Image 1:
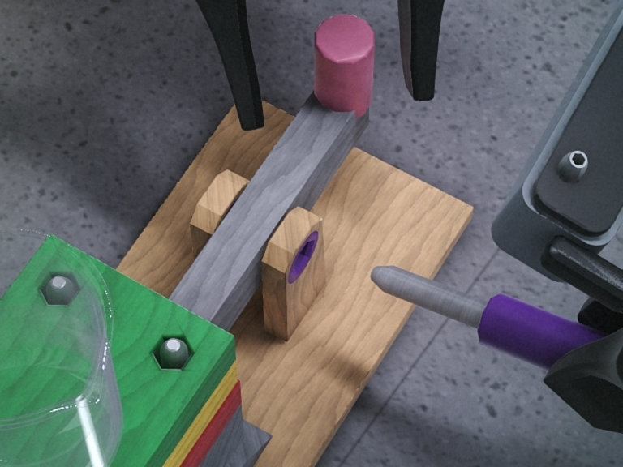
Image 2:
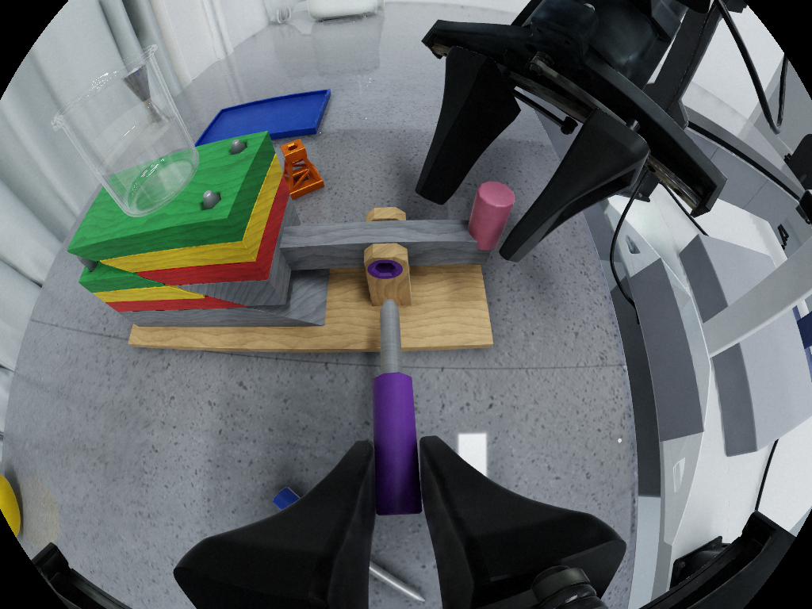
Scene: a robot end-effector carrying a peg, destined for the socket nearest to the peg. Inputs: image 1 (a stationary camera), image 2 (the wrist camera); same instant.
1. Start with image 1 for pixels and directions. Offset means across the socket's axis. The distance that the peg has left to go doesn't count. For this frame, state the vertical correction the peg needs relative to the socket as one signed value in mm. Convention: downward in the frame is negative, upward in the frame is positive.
-5.3 mm

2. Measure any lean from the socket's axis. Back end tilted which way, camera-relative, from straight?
Toward the camera.

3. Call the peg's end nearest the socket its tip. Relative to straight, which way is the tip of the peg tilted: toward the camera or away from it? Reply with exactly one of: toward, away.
away

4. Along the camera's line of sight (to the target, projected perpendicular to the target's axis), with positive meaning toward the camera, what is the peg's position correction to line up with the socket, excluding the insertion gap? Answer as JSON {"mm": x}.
{"mm": -6.4}

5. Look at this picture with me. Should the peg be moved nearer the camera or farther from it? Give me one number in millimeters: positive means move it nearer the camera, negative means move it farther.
-6.4 mm

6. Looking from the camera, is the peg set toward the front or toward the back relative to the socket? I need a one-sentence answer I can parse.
It is set toward the front.

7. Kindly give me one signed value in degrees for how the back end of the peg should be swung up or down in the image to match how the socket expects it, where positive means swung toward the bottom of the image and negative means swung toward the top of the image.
+6°

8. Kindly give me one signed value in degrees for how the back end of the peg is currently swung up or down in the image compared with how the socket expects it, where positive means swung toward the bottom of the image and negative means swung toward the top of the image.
-6°

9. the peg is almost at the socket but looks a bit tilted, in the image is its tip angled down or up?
its tip is angled down.
